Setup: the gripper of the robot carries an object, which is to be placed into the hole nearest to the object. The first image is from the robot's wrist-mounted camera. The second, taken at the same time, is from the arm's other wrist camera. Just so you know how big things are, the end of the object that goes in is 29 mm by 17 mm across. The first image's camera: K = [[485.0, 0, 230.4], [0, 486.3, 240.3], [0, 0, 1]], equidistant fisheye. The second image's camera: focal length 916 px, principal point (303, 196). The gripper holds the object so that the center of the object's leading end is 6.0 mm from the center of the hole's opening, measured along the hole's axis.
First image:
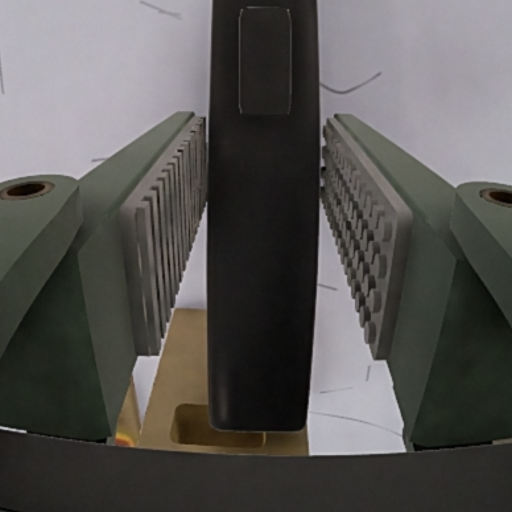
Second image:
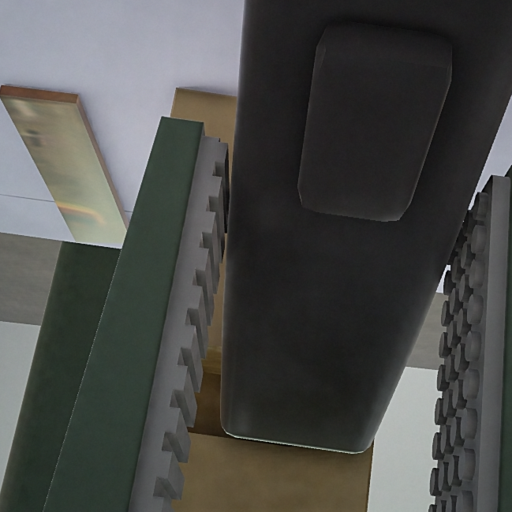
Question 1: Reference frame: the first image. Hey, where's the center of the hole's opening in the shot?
(218, 425)
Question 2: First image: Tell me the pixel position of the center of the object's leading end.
(257, 418)
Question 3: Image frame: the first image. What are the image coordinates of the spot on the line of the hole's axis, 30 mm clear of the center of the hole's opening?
(217, 353)
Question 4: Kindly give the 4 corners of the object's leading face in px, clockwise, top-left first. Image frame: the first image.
(213, 401), (302, 403), (306, 434), (208, 432)
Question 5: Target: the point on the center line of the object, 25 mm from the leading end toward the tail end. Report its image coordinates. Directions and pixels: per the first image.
(259, 345)
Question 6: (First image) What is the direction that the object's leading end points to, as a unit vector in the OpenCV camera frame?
[0.00, 0.97, 0.25]
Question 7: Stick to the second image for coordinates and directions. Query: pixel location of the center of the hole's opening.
(237, 393)
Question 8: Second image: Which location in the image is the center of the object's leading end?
(298, 405)
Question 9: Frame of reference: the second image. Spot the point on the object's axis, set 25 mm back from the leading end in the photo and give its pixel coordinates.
(310, 353)
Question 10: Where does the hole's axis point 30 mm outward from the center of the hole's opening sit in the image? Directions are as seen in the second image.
(238, 364)
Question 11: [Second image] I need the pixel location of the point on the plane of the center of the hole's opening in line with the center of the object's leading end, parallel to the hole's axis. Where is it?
(296, 410)
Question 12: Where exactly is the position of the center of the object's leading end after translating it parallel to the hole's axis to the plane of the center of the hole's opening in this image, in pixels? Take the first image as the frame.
(256, 430)
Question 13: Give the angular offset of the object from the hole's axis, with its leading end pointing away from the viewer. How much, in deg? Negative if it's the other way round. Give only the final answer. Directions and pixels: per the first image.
-12
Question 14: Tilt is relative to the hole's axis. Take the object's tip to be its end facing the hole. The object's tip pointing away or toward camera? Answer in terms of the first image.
toward
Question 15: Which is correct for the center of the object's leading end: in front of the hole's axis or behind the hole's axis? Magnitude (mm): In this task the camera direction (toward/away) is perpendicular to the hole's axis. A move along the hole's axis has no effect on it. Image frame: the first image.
2 mm in front
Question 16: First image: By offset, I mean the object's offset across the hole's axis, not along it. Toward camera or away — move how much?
2 mm away from the camera.
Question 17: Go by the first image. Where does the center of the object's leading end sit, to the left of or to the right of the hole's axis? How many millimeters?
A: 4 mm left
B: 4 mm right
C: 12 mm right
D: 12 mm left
C
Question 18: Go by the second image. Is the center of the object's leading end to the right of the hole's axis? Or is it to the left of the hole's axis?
right
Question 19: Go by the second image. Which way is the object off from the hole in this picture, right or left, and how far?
Right, 12 mm
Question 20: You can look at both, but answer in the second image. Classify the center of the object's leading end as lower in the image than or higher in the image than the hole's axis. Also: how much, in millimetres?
3 mm lower
